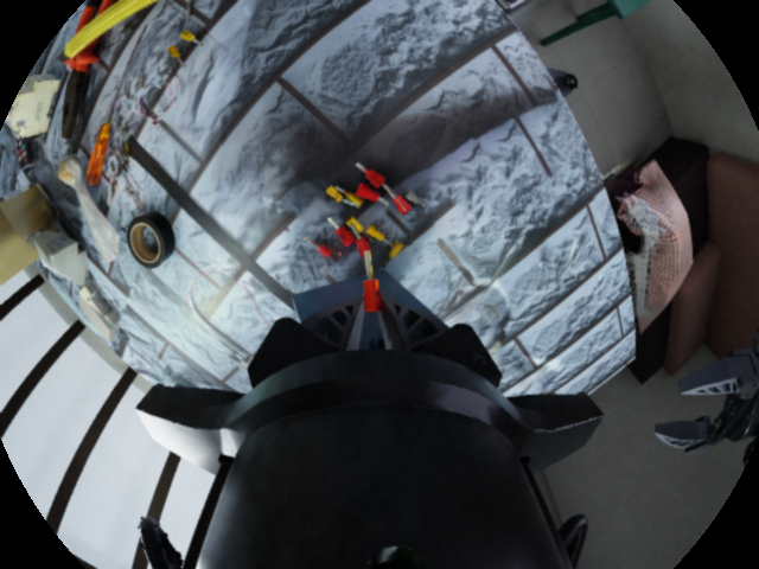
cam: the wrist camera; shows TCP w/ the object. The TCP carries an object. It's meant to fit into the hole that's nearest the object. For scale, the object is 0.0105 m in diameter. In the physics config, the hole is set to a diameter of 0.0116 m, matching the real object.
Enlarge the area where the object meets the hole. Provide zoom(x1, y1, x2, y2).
zoom(310, 230, 450, 370)
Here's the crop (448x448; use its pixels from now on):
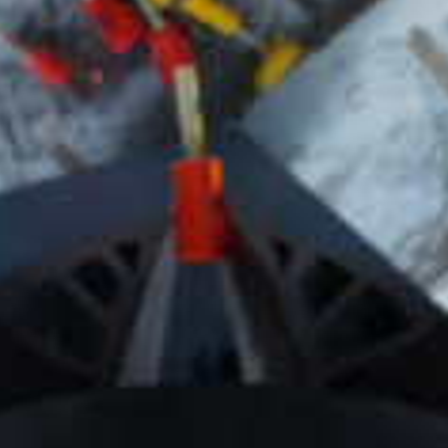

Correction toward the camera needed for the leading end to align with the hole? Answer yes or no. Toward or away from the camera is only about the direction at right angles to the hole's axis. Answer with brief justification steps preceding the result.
Leading end at x=205, y=255, hole at x=216, y=366
Gap along the axis ≈ 28.2 mm
Pushed straight in, it lands at x=218, y=376
Its miss has a component of 9.7 px toward the camera
Scale that way ≈ 3.46 px/mm
Offset = 9.7 / 3.46 = 2.8 mm
=> no

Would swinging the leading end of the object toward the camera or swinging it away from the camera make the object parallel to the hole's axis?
away

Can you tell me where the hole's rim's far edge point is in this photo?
x=214, y=347

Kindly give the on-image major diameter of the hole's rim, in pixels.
60 px

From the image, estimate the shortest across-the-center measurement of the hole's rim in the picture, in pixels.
40 px

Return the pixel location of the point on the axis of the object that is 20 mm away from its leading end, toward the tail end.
x=194, y=139

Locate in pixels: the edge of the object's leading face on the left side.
x=174, y=258

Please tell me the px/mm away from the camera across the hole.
3.4

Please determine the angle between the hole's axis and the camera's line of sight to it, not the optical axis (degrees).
48 degrees

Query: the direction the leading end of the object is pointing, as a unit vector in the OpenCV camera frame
[0.09, 0.99, 0.10]

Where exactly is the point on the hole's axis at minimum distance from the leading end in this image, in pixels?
x=203, y=246
